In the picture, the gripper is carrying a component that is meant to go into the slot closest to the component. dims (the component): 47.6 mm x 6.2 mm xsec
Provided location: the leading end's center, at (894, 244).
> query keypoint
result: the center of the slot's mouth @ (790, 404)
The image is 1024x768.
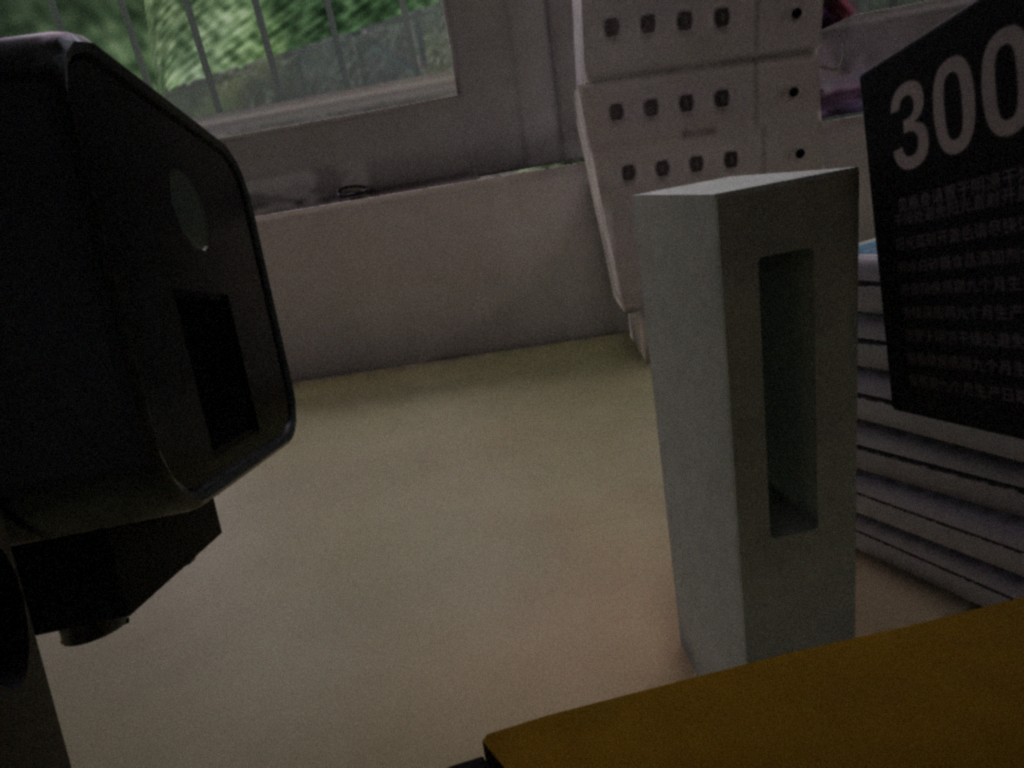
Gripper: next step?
Tilt the component's rear end 9.6° toward the bottom of the picture and 5.8° away from the viewer, pivoting on its leading end. Move the component 27.4 mm toward the bottom of the picture. Then guide it straight in.
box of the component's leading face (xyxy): [856, 67, 930, 410]
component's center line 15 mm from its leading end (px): (983, 229)
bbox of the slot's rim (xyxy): [757, 246, 817, 538]
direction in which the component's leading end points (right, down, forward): [-0.04, -0.12, 0.99]
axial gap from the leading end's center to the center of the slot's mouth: 5.8 mm
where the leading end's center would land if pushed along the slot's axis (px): (868, 241)
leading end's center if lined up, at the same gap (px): (810, 417)
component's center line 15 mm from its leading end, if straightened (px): (984, 254)
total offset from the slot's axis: 27.4 mm
